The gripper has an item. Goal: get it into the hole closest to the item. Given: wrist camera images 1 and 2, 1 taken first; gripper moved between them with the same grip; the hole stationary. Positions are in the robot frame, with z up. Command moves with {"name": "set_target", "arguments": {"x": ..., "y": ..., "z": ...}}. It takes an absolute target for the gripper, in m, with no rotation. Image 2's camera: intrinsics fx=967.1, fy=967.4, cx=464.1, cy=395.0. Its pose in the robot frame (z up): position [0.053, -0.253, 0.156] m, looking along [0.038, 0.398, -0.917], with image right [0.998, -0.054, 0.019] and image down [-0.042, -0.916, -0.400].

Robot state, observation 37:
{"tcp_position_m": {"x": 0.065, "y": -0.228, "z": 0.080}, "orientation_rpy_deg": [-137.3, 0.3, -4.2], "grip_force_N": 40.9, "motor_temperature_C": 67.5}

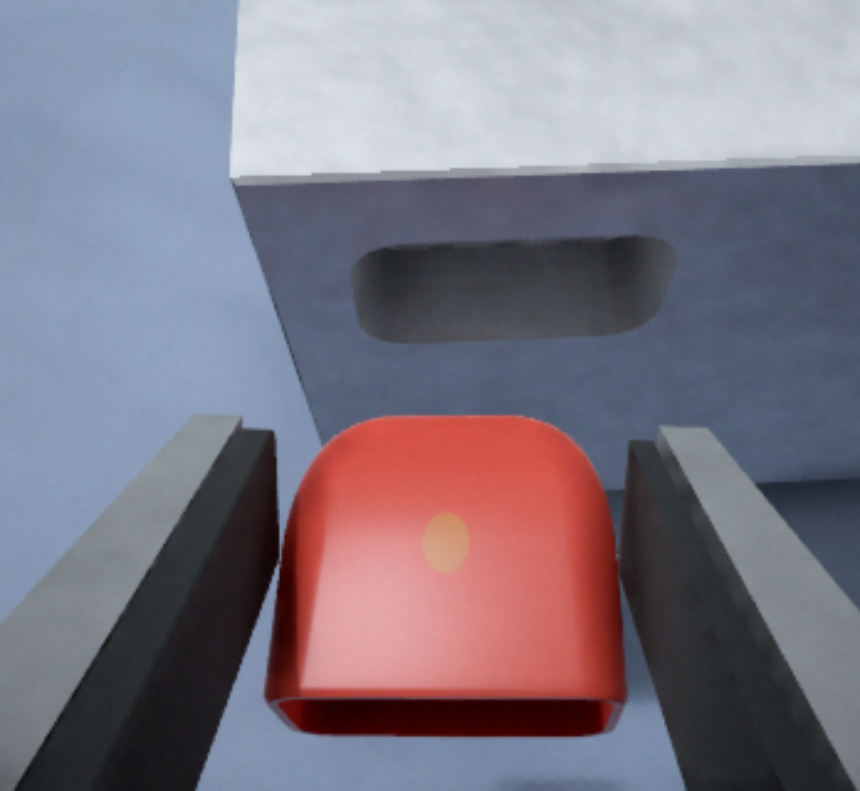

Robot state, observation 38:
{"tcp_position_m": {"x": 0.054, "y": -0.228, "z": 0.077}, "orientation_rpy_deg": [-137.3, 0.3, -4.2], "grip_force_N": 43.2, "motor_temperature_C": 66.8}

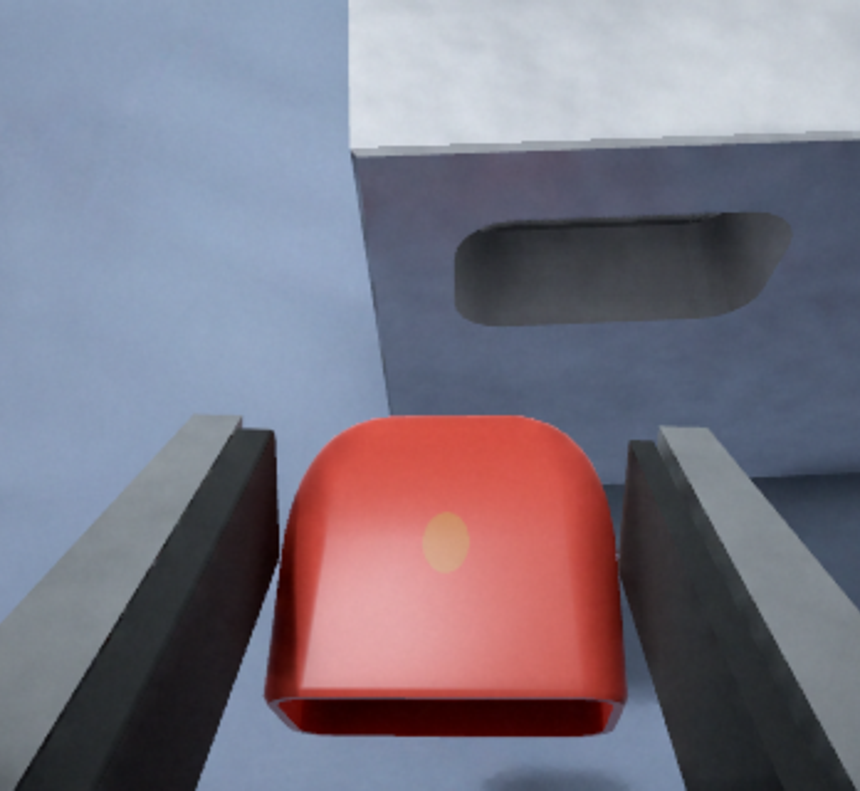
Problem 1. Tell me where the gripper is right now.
{"x": 0.054, "y": -0.228, "z": 0.077}
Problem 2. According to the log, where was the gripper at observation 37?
{"x": 0.065, "y": -0.228, "z": 0.080}
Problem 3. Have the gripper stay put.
{"name": "set_target", "arguments": {"x": 0.054, "y": -0.228, "z": 0.077}}
